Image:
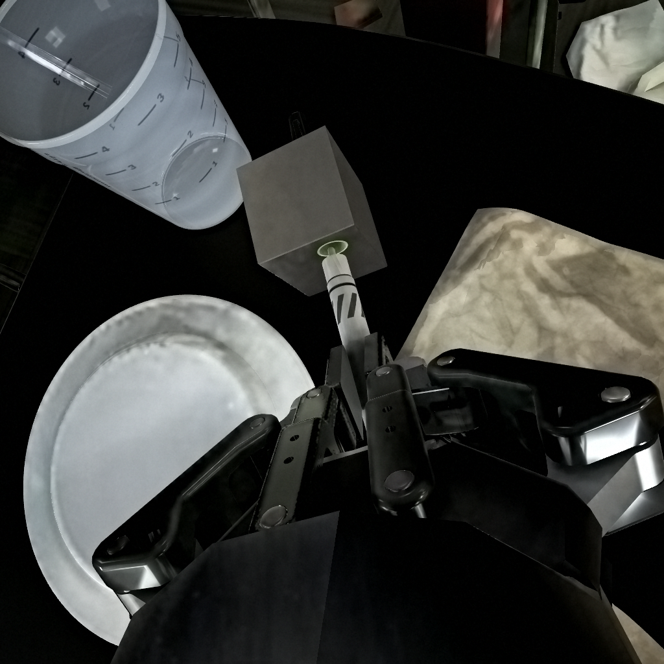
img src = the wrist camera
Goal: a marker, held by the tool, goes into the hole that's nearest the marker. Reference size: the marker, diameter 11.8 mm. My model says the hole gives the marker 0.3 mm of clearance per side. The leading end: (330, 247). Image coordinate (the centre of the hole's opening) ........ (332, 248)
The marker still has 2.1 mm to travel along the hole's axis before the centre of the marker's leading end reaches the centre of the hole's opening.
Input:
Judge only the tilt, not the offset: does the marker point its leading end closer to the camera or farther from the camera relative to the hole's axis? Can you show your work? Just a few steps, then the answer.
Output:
Leading end at (330, 247)
50 mm back along its center line: (359, 349)
If it were straight, that would be at (360, 354)
The difference has a component of 3.9 px closer to the camera
At about 0.56 px/mm, that's 3.9 / 0.56 = 7.0 mm
Its tail end leans asin(7.0 / 50) = 8° that way, so its leading end points farther from the camera
So: farther
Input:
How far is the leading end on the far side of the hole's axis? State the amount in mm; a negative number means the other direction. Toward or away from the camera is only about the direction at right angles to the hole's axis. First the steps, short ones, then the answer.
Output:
Leading end at (330, 247), hole at (332, 248)
Gap along the axis ≈ 2.1 mm
Pushed straight in, it lands at (329, 243)
Its miss has a component of 6.1 px closer to the camera
Scale that way ≈ 0.99 px/mm
Offset = 6.1 / 0.99 = 6.2 mm
So: -6.2
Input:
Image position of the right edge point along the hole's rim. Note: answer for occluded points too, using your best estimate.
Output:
(345, 244)
